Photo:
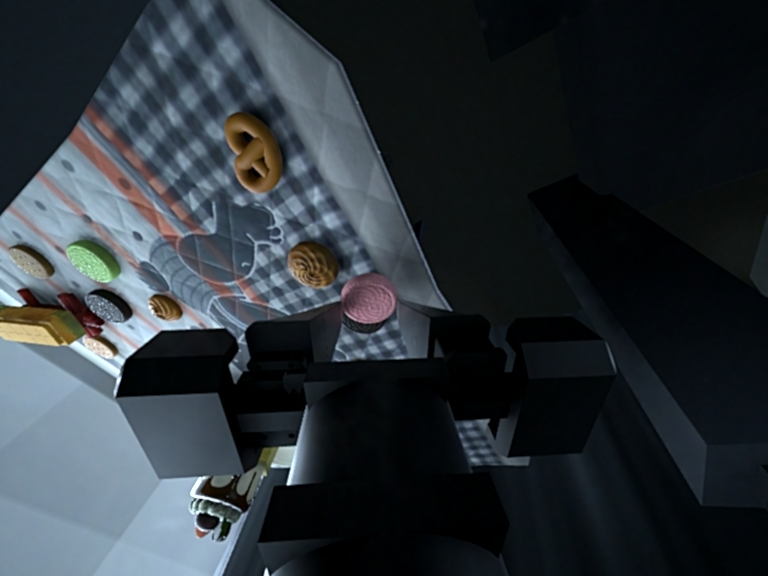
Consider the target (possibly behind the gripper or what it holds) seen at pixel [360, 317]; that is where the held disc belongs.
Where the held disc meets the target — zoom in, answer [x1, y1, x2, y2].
[300, 200, 470, 370]
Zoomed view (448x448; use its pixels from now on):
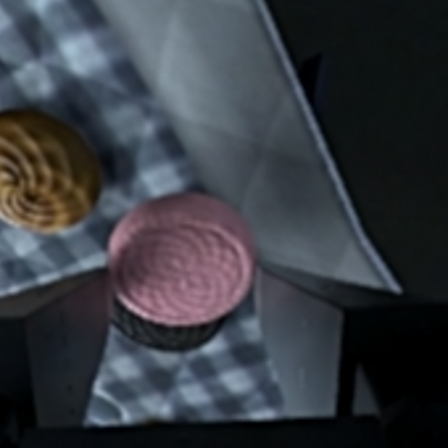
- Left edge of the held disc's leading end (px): (112, 234)
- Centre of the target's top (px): (158, 309)
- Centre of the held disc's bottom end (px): (182, 249)
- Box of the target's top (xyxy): [95, 257, 222, 355]
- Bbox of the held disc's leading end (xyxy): [110, 190, 253, 302]

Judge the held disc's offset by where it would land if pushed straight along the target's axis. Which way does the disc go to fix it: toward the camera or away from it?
Away from the camera, 32.7 mm.

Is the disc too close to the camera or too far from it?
Too close
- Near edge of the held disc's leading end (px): (203, 192)
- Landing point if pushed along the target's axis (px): (189, 233)
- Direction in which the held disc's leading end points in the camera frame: [-0.06, -0.60, 0.80]
